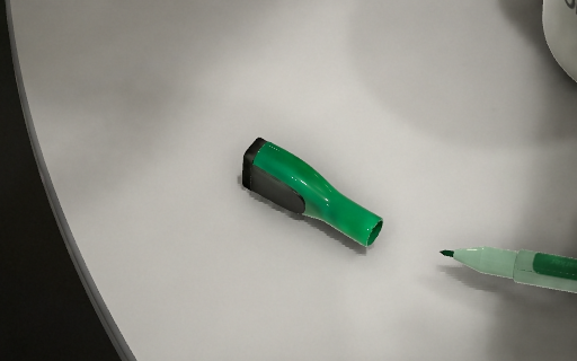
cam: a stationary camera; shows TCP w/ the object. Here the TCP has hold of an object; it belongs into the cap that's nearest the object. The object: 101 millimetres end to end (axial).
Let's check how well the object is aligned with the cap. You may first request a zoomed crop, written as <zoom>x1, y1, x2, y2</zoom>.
<zoom>300, 120, 540, 360</zoom>
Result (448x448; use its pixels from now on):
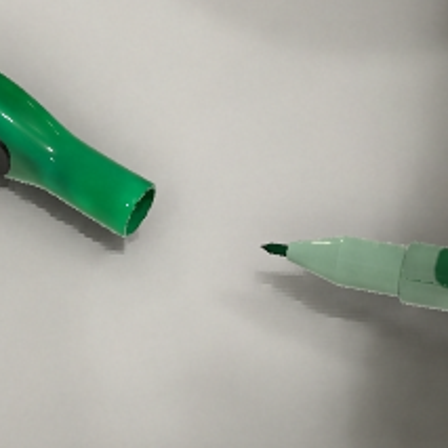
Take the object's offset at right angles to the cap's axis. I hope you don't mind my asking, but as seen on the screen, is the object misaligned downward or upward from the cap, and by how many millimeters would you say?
Upward, 4.9 mm
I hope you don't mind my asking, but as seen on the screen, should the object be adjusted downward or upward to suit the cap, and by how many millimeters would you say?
Downward, 4.9 mm
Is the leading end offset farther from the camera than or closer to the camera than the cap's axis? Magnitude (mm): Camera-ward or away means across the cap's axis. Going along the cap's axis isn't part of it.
Closer, 1.7 mm
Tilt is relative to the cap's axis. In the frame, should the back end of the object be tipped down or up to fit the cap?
down
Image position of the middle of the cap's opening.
(140, 211)
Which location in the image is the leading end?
(259, 246)
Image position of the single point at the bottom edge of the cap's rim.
(126, 234)
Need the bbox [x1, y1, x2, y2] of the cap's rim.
[125, 188, 154, 234]
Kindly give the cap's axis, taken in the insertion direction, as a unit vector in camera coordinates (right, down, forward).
[-0.83, -0.48, 0.30]
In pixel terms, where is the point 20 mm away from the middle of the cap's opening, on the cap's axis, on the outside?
(241, 270)
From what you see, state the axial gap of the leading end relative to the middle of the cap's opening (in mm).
20.9 mm
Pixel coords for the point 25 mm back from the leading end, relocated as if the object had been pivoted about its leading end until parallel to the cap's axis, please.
(389, 320)
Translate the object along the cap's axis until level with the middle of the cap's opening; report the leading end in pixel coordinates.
(152, 184)
